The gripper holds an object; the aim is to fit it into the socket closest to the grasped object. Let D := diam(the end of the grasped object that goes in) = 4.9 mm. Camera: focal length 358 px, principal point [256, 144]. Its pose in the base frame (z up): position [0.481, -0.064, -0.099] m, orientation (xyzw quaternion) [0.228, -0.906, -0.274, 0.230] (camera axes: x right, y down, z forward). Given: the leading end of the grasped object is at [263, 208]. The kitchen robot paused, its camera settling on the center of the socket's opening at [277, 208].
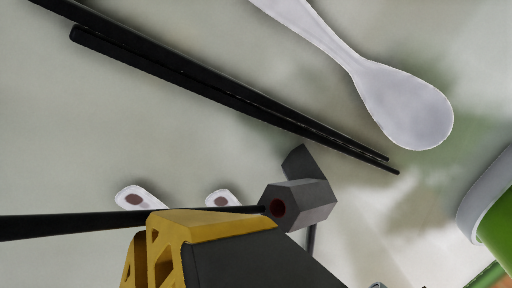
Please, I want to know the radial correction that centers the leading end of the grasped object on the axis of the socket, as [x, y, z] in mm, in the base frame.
[-2.2, -6.3, 4.8]

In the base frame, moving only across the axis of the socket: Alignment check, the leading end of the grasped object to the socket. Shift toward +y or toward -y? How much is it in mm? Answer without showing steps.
6 mm -y

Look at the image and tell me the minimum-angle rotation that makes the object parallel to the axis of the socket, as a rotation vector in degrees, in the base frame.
[-1, -5, 2]

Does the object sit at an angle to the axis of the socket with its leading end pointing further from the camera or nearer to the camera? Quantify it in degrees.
0°

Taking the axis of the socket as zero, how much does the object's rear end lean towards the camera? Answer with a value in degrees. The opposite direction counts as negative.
0

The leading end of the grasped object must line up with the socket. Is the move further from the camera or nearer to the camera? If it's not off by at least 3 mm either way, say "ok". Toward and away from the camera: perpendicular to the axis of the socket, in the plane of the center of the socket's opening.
nearer

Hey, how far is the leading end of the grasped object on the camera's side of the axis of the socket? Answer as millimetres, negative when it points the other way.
-8

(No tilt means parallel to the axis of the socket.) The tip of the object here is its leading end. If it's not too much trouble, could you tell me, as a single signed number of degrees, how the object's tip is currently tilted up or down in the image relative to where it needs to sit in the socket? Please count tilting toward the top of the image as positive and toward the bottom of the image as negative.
-5°

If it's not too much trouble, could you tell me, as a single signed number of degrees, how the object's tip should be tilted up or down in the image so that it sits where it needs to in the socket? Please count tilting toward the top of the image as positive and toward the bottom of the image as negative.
+5°

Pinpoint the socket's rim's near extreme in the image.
[285, 206]

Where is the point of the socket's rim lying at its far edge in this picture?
[270, 209]

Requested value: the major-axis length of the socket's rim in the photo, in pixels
18

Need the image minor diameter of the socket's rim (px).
15

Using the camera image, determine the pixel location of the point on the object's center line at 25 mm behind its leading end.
[230, 211]

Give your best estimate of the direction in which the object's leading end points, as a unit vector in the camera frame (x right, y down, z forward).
[0.62, 0.10, 0.78]

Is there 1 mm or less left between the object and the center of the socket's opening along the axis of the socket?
yes

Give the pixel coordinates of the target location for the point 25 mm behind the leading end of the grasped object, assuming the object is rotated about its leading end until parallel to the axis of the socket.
[231, 216]

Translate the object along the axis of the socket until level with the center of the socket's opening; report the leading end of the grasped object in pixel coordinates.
[264, 208]
